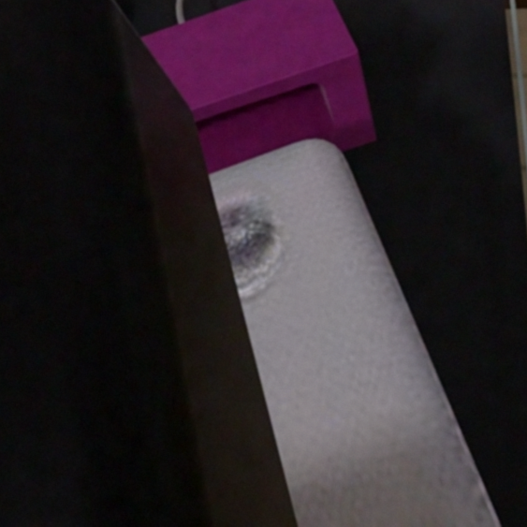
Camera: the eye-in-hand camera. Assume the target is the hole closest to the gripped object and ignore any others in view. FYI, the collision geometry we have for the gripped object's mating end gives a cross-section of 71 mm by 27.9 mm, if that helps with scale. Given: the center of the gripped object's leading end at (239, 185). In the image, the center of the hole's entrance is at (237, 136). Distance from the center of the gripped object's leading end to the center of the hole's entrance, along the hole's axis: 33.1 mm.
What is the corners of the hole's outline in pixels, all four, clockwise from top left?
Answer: (130, 143), (321, 78), (336, 130), (161, 188)

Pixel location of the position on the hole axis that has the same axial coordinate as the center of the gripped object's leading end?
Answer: (254, 208)

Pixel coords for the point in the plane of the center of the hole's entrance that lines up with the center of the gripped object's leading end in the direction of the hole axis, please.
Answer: (222, 112)

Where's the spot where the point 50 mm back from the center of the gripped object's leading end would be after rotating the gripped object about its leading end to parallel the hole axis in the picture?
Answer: (274, 334)

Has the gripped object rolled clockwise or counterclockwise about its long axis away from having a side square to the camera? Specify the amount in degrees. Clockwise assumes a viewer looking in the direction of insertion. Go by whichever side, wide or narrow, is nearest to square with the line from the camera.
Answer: Counterclockwise, 10°

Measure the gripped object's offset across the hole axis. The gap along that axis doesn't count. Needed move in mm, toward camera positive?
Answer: -16 mm

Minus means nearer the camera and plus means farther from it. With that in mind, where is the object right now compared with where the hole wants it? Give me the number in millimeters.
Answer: -16 mm

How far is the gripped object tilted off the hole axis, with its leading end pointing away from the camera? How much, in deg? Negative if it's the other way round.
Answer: 4

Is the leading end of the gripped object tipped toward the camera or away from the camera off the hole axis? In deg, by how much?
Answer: Away, 4°

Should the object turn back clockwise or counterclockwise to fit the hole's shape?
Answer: clockwise

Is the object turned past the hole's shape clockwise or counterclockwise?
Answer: counterclockwise
